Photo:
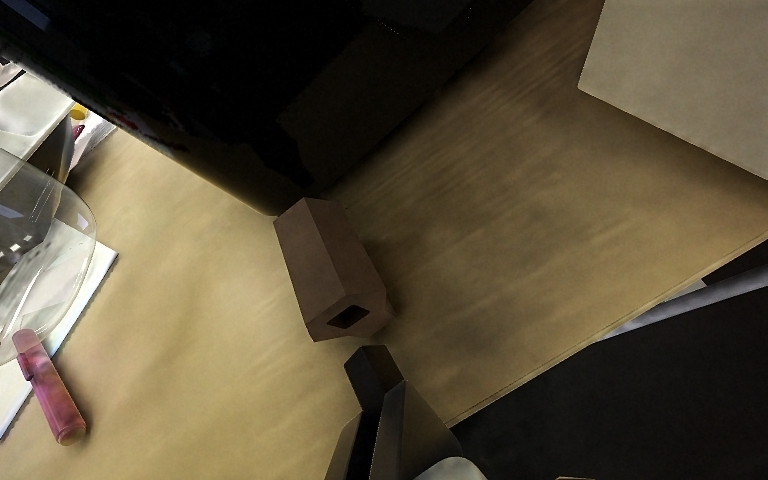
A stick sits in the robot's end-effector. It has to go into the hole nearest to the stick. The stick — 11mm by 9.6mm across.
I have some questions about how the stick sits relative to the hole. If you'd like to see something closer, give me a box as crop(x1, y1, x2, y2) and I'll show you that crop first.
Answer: crop(300, 280, 440, 420)
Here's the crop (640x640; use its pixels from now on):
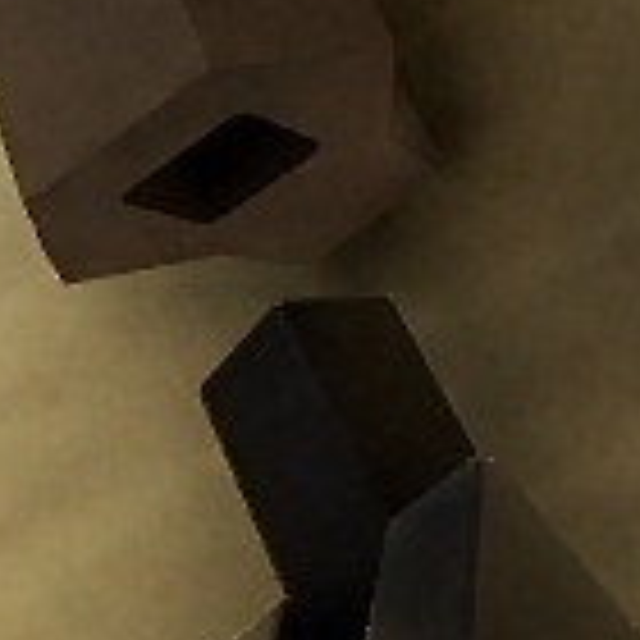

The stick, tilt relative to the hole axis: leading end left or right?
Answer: Left

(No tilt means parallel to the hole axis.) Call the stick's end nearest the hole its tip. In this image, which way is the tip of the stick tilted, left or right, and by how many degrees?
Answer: Left, 3.4 degrees

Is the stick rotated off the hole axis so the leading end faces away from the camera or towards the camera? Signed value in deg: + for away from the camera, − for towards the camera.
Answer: 3.7

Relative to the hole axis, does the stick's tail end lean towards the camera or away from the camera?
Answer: Towards

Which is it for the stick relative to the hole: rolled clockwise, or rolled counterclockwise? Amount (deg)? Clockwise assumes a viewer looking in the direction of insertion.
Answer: Counterclockwise, 17.5 degrees

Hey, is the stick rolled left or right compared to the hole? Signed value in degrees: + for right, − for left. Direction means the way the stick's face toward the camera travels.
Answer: -17.5

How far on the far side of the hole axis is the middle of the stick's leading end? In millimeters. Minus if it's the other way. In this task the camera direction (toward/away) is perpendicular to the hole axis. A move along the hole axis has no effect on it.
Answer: 0.1
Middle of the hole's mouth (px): (225, 171)
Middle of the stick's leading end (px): (293, 334)
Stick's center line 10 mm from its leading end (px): (365, 480)
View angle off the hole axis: 66.0 degrees
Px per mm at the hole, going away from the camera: 5.9
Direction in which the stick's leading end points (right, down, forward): [-0.48, -0.64, 0.60]
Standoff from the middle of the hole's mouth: 12.2 mm
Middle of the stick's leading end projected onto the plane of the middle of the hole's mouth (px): (225, 172)
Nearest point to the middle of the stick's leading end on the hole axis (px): (293, 334)
